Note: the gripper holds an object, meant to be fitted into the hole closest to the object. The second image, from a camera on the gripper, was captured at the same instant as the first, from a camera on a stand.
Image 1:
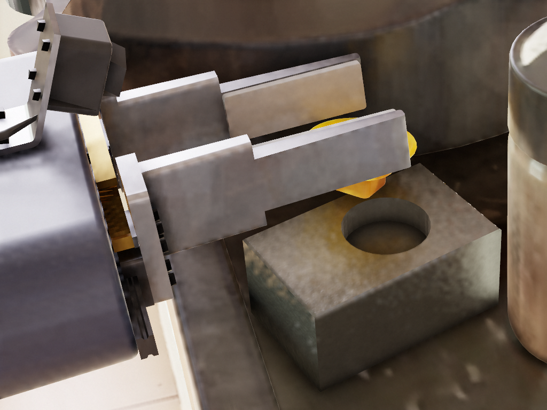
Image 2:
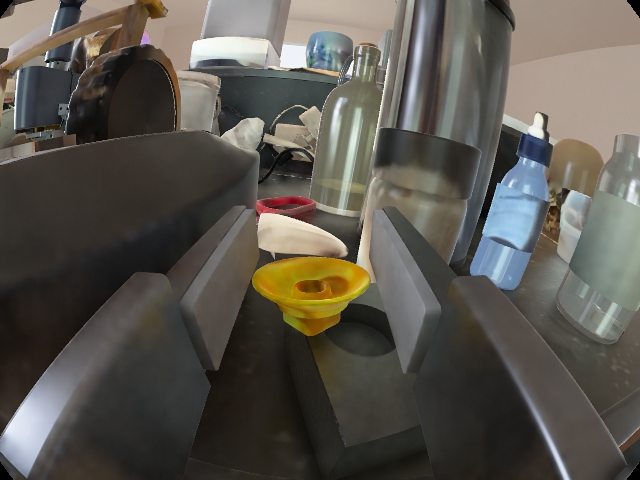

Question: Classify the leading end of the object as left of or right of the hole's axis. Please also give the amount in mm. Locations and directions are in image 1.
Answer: Left, 8.8 mm

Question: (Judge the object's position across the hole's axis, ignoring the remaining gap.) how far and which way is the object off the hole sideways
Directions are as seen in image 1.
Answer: 8.8 mm left

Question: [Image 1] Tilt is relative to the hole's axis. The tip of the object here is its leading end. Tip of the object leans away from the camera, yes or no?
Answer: No

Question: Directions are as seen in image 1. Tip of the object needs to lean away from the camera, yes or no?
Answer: Yes

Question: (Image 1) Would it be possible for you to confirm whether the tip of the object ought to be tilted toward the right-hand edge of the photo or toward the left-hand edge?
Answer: It ought to be tilted toward the right-hand edge.

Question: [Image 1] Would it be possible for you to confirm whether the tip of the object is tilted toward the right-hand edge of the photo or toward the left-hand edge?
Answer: It is tilted toward the left-hand edge.

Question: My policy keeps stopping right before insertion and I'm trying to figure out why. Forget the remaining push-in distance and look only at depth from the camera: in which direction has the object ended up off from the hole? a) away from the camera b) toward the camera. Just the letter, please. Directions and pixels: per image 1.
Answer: a

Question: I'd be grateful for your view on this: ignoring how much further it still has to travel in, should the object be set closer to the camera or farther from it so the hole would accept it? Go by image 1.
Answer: closer
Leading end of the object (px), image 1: (357, 185)
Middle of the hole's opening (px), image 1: (385, 225)
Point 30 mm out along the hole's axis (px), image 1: (383, 152)
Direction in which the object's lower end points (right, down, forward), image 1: [-0.03, 0.88, 0.48]
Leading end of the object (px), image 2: (311, 320)
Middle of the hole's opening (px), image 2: (362, 327)
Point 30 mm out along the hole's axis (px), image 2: (383, 254)
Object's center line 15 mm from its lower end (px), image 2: (311, 280)
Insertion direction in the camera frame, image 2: [-0.14, 0.91, 0.38]
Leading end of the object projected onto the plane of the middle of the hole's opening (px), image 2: (310, 328)
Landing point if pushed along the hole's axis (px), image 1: (358, 194)

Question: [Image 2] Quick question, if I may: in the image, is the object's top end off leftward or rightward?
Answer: It is off 9° leftward.

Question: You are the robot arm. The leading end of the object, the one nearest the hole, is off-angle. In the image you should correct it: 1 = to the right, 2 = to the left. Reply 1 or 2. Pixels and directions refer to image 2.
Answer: 2
